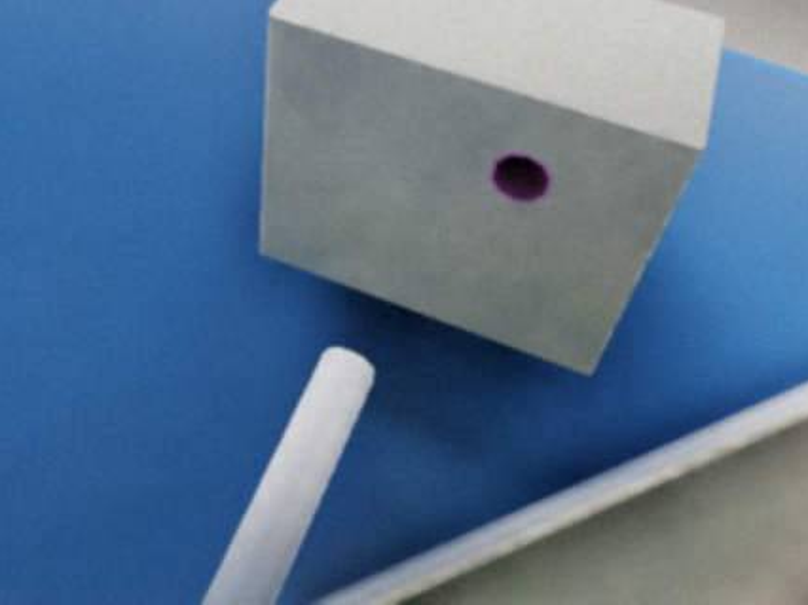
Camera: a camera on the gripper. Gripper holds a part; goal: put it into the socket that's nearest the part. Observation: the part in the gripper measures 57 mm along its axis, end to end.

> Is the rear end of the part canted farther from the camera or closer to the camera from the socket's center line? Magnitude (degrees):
farther, 14°

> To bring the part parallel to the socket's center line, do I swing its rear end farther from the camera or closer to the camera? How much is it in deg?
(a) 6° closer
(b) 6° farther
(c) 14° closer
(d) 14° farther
c

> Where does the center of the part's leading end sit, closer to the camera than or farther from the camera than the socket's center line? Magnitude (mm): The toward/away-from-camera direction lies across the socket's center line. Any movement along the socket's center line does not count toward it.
closer, 6.5 mm

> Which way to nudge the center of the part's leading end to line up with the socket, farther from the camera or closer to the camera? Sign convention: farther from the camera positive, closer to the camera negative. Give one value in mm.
6.5

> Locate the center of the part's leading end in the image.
(352, 358)

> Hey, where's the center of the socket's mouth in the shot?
(520, 178)

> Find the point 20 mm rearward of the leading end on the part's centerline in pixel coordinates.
(267, 543)

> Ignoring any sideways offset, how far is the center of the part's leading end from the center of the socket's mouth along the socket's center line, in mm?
41.7 mm

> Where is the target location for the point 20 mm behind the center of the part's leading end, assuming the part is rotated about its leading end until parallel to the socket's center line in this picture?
(273, 530)

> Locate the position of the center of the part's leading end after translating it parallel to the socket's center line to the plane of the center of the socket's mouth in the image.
(462, 118)

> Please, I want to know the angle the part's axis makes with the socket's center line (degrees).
14°
